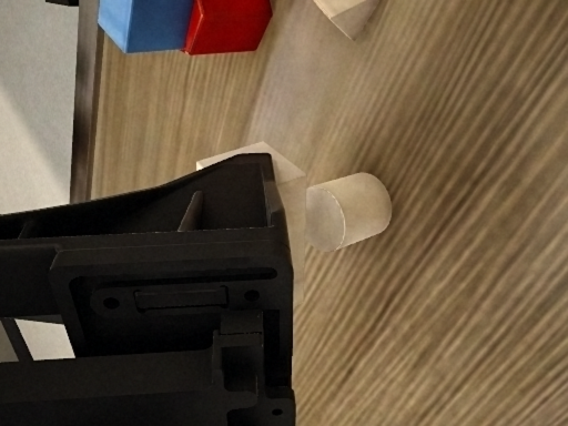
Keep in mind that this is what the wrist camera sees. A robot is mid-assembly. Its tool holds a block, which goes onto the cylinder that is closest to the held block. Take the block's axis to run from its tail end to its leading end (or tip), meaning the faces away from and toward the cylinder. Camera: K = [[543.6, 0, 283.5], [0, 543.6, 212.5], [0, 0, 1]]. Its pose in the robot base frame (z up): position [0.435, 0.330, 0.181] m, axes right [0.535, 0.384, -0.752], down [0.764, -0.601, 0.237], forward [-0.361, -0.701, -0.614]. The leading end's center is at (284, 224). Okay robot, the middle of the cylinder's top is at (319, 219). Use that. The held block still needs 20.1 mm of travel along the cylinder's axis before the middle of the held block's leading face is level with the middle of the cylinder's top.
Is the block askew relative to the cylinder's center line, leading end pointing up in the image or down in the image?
up
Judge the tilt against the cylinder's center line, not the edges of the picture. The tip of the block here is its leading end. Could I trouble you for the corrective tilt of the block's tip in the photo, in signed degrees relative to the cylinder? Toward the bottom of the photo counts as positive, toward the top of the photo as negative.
+2.6°
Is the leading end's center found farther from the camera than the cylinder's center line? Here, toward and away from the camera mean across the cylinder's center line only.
no
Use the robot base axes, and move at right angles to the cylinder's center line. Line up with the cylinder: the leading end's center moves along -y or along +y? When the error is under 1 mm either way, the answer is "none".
-y
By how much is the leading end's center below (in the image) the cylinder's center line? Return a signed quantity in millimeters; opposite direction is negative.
-2.6
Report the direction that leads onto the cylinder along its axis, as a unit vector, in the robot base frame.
[0.00, 0.00, -1.00]
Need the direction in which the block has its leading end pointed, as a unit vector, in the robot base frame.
[0.05, 0.20, -0.98]
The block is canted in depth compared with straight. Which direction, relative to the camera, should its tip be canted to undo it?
Away from the camera
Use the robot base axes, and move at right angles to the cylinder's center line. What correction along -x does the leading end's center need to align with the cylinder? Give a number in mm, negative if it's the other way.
-1.4
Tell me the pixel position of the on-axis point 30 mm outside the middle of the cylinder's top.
(263, 238)
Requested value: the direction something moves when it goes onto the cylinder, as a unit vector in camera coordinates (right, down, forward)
[0.75, -0.24, 0.61]
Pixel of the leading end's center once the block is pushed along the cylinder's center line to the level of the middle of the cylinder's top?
(320, 212)
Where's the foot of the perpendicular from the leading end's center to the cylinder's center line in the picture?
(283, 232)
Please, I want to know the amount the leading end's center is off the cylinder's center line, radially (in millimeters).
3.5
